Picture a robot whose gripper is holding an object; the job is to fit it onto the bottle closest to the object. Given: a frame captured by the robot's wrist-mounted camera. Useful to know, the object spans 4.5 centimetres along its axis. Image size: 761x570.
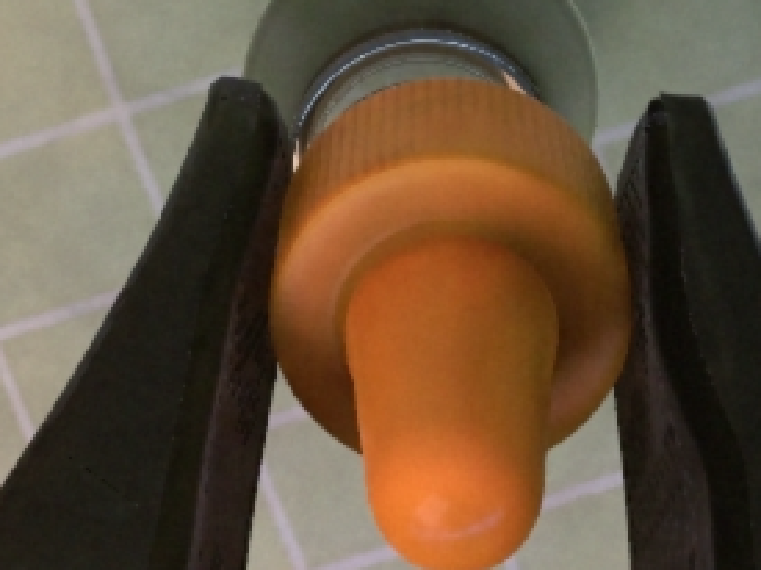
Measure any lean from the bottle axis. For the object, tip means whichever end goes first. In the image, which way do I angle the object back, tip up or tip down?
Tip down

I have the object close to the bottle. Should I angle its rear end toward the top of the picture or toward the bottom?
Top

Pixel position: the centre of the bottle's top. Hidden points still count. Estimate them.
(423, 171)

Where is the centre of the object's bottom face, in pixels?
(448, 233)

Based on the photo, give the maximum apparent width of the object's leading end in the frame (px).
333

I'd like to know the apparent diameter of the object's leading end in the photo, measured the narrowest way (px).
302

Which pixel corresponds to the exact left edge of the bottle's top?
(310, 171)

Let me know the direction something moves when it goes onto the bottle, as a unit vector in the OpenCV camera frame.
[-0.01, -0.17, 0.98]

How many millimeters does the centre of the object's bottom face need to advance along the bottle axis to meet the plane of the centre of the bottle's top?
Hard to tell from nearly end-on: roughly 15 to 31 mm. A look from the side would help.

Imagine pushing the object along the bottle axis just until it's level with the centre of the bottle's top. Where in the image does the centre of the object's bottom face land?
(441, 170)
